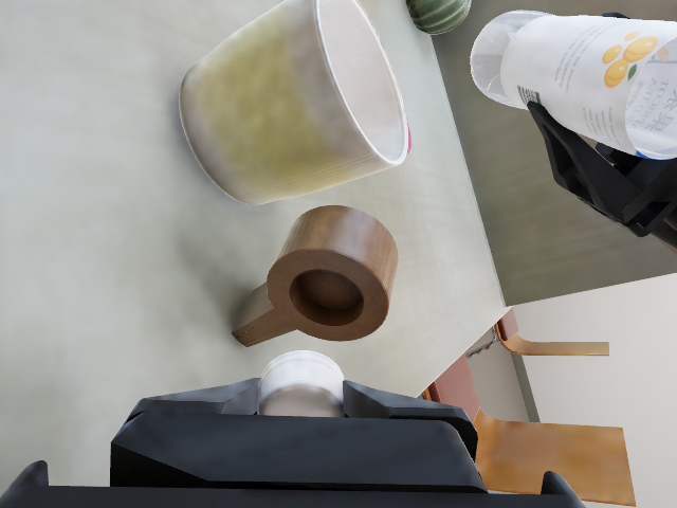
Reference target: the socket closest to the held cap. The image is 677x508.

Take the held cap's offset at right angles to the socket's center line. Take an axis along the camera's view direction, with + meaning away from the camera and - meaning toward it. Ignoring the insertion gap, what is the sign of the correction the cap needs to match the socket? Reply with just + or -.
-
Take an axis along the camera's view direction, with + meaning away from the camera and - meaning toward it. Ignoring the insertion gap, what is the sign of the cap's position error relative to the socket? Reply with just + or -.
+
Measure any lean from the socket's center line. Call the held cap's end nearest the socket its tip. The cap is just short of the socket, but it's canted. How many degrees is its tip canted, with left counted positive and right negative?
+11°
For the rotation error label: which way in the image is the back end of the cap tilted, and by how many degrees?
Right, 11°
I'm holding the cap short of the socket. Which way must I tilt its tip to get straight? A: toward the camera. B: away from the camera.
A
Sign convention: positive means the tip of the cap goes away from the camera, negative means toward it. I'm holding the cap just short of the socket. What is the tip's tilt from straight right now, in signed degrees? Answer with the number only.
17
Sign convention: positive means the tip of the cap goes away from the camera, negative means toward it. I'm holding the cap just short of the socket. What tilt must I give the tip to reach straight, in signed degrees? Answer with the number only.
-17
